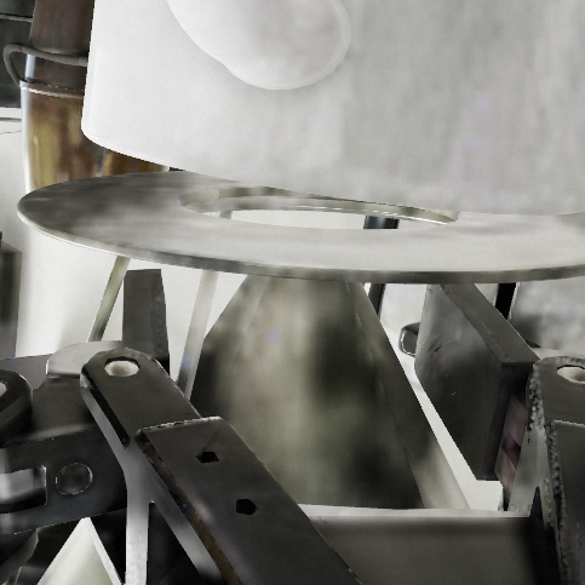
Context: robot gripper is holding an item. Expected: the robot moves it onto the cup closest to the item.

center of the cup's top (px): (325, 161)
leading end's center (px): (316, 203)
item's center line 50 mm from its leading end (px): (295, 474)
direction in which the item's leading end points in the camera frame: [0.02, -0.97, -0.26]
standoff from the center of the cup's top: 8.0 mm
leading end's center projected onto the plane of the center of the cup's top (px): (324, 156)

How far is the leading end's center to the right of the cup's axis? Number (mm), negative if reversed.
-0.3

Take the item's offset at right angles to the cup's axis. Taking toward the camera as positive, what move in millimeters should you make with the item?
6.6 mm

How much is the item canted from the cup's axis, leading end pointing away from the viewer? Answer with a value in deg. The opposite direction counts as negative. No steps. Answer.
0

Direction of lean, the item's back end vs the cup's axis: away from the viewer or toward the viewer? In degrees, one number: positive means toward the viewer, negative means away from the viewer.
0
